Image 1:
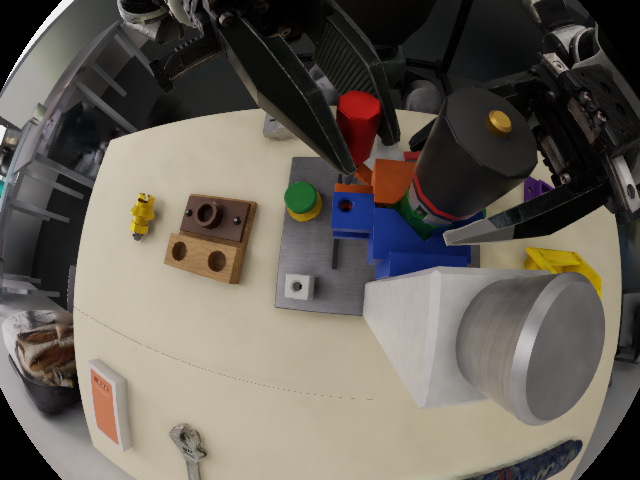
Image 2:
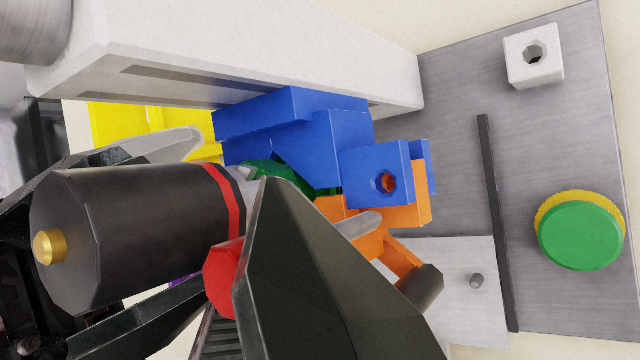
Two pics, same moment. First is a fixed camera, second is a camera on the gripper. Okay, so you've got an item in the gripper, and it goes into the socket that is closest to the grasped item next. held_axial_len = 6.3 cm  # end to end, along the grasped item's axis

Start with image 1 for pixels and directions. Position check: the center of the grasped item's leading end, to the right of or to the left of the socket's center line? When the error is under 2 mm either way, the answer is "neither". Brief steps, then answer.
Leading end at (347, 183), socket at (346, 204)
Gap along the axis ≈ 7.5 mm
Pushed straight in, it lands at (347, 188)
Its miss has a component of 1.0 px to the right
Scale that way ≈ 1.72 px/mm
Offset = 1.0 / 1.72 = 0.6 mm
So: neither

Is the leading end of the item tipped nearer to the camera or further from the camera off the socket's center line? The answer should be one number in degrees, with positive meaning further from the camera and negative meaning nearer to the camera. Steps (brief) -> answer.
If it were straight, the item would be seen about 24° from end-on
It's seen about 26° from end-on
Its back end leans 26 - 24 = 2° further from the camera, so its leading end points nearer to the camera
So: -2

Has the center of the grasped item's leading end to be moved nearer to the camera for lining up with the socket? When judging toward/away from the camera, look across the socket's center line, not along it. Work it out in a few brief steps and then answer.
Image 1: leading end at (347, 183), socket at (346, 204)
Image 2: leading end at (378, 216), socket at (383, 183)
Let g be the gap along the axis, d the offset away from image 1's camera, and s the offset to the right in image 1
s ≈ 0.6 mm
In image 1 it looks 12.1 mm out along the axis: 0.33 g + 0.94 d - 0.01 s = 12.1
In image 2 it looks 4.3 mm out along the axis: 0.42 g + 0.05 d + 0.9 s = 4.3
Solving: g = 7.7 mm, d = 10.2 mm
So: Yes

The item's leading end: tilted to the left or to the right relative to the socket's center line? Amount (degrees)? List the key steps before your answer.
Leading end at (347, 183)
50 mm back along its center line: (356, 127)
If it were straight, that would be at (346, 129)
The difference has a component of 10.0 px to the right
At about 2.67 px/mm, that's 10.0 / 2.67 = 3.7 mm
Its back end leans asin(3.7 / 50) = 4° that way, so its leading end points to the left
So: Left, 4°
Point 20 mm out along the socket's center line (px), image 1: (345, 191)
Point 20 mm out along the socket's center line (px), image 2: (355, 190)
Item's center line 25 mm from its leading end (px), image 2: (334, 236)
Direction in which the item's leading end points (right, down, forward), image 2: [0.61, -0.14, 0.78]
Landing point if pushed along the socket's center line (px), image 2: (387, 212)

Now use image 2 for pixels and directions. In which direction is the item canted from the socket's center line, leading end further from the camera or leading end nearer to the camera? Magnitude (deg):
Nearer, 4°
